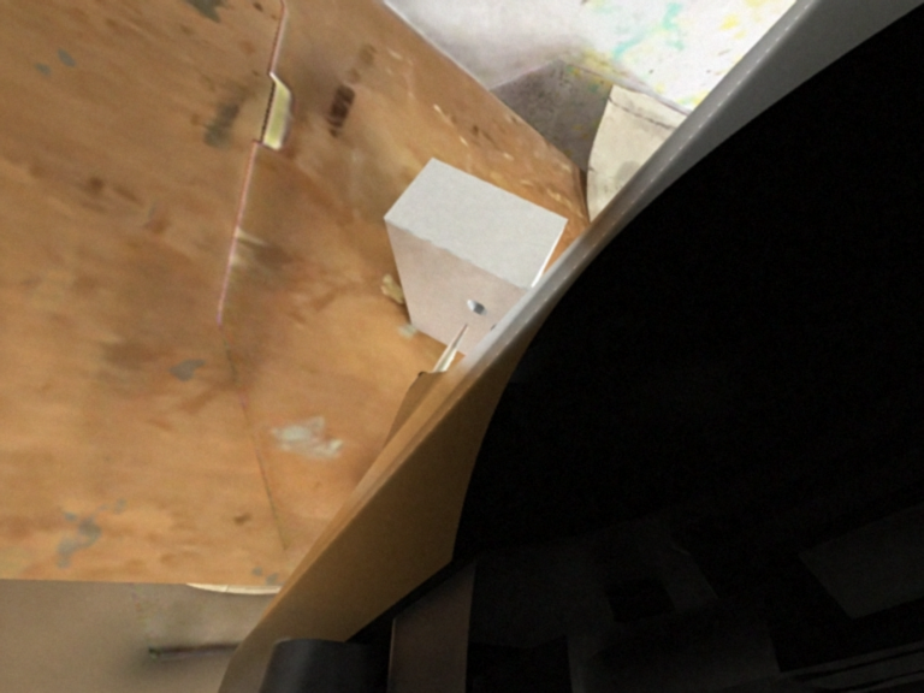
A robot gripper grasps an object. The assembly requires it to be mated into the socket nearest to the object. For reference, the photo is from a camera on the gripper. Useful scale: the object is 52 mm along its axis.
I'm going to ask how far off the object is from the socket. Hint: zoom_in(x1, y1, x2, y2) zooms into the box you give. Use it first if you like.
zoom_in(430, 260, 560, 390)
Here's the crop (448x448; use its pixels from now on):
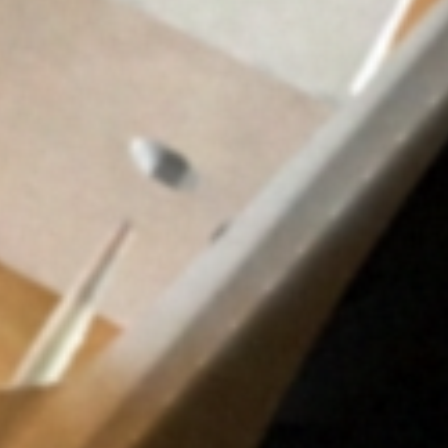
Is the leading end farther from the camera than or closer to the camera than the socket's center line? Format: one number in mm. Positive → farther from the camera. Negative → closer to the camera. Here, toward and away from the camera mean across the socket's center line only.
2
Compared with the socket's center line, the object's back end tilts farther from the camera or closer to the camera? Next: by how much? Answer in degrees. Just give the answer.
closer, 3°
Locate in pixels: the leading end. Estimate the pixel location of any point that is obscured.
(130, 220)
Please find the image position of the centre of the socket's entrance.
(165, 166)
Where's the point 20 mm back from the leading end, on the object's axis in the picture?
(44, 363)
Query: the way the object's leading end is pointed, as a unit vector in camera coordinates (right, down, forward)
[0.47, -0.81, 0.36]
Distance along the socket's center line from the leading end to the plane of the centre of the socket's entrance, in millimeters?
7 mm
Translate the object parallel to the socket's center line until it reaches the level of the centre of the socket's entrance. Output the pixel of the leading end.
(160, 170)
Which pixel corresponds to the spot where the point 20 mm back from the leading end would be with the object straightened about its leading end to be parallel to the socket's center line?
(43, 364)
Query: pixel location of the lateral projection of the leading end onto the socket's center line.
(134, 216)
